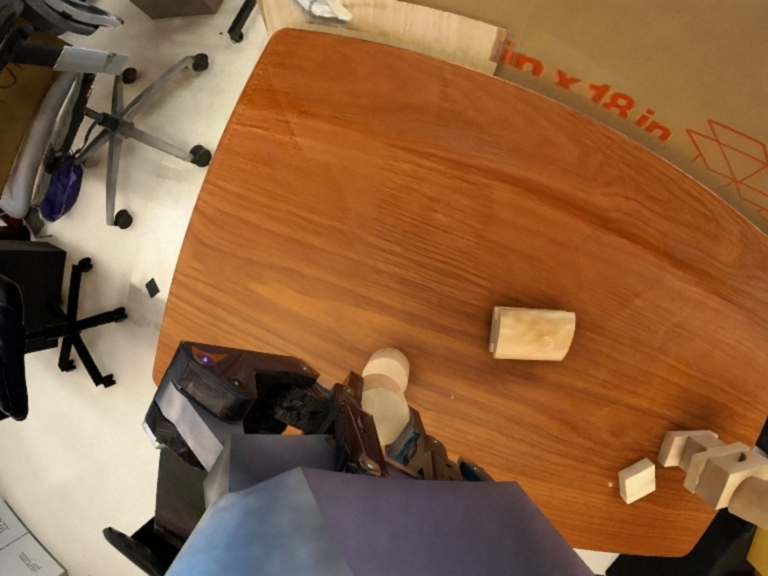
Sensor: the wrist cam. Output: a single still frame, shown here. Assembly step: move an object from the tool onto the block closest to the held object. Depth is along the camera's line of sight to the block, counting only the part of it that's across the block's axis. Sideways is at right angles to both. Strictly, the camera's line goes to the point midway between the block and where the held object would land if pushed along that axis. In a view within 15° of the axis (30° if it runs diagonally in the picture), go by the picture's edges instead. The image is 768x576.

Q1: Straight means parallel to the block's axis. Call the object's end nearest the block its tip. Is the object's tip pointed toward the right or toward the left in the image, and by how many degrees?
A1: Toward the left, 7°
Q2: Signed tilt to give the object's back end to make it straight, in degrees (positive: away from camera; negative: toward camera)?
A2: +6°
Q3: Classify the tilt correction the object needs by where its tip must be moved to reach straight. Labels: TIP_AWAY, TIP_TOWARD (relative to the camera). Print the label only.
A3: TIP_TOWARD
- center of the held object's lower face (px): x=376, y=399
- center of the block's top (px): x=384, y=379
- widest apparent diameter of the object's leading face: 55 px
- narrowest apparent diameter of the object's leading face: 51 px
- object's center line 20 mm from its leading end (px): x=377, y=411
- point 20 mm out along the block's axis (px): x=380, y=390
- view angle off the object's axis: 17 degrees
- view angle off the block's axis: 18 degrees
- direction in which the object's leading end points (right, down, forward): [-0.04, 0.01, 1.00]
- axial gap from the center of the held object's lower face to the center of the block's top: 36 mm
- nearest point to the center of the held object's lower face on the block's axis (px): x=376, y=399
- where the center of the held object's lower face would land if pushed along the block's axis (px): x=383, y=379
